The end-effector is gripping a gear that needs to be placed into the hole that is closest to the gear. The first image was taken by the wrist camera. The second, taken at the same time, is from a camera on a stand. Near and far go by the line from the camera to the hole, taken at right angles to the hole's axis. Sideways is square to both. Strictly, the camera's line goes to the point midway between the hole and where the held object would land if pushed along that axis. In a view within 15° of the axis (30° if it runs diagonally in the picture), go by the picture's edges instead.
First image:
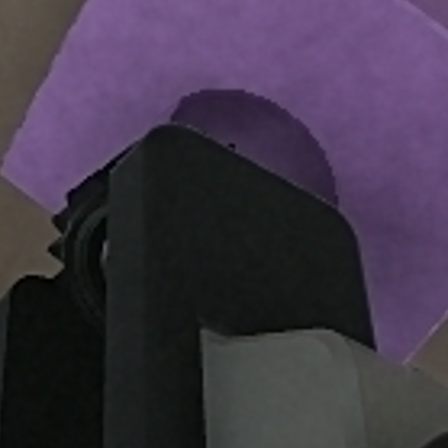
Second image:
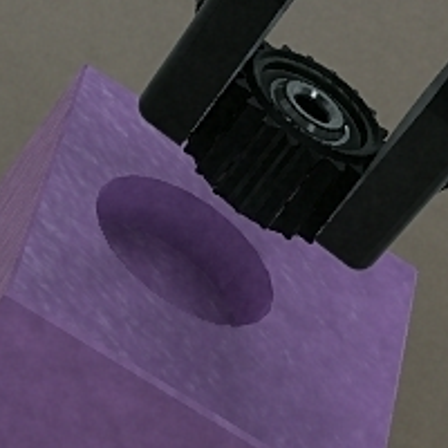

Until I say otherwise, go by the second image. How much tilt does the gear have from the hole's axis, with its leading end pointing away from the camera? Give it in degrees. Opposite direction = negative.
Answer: -1

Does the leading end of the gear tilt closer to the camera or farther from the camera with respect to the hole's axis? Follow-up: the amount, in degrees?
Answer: Closer, 1°
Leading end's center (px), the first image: (198, 227)
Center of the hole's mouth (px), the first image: (234, 190)
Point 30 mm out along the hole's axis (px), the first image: (100, 330)
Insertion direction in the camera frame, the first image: [0.37, -0.43, 0.82]
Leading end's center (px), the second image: (256, 180)
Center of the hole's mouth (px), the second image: (185, 249)
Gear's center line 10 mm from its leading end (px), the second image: (309, 111)
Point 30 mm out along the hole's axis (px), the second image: (340, 45)
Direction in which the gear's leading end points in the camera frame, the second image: [-0.54, 0.72, 0.43]
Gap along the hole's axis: 11.7 mm
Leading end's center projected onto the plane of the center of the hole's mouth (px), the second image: (197, 258)
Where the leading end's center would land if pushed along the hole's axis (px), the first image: (243, 181)

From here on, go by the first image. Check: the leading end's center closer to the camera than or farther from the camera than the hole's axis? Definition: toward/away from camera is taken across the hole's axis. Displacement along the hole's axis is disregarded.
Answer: Closer

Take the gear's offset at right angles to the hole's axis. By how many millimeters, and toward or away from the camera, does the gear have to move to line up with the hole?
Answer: 1.6 mm away from the camera.

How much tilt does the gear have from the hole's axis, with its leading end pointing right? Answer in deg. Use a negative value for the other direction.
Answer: 1

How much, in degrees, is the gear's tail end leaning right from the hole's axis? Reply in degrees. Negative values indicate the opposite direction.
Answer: -1
